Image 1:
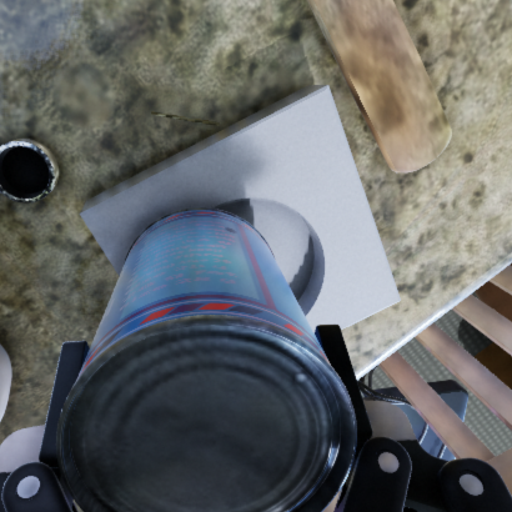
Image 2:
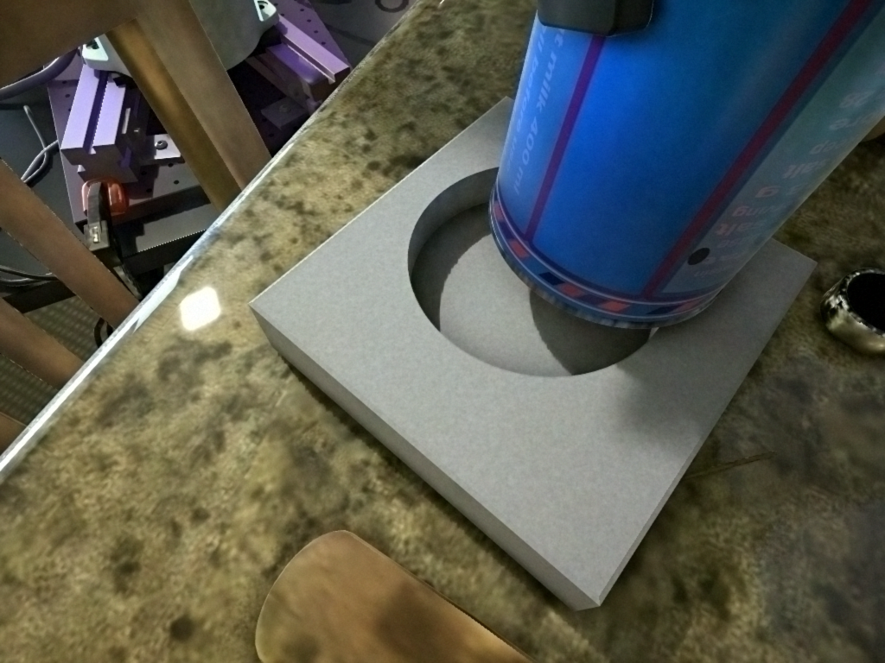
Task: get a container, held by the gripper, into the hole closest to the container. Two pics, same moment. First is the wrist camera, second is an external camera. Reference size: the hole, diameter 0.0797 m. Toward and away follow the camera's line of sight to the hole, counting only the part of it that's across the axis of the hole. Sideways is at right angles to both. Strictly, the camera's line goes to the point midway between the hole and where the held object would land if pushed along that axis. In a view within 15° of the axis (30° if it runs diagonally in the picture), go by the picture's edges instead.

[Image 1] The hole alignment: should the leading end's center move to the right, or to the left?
right
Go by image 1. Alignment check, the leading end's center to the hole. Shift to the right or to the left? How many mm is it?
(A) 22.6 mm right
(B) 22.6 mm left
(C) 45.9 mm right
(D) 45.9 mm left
A
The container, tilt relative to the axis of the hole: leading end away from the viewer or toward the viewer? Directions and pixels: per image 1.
away
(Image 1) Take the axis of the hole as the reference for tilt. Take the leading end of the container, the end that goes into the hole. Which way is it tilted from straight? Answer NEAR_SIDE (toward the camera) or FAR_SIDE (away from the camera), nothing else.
FAR_SIDE
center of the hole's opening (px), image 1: [247, 277]
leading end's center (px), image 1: [200, 283]
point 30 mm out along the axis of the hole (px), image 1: [261, 303]
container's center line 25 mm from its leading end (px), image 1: [201, 305]
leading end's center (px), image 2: [608, 225]
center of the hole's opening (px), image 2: [539, 257]
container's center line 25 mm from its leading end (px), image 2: [642, 161]
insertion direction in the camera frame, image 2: [-0.01, 0.50, 0.87]
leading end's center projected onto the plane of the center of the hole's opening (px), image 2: [605, 232]
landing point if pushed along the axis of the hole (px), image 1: [199, 280]
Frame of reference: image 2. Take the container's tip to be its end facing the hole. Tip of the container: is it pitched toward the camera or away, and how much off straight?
Toward, 3°
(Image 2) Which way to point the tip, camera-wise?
Away from the camera.
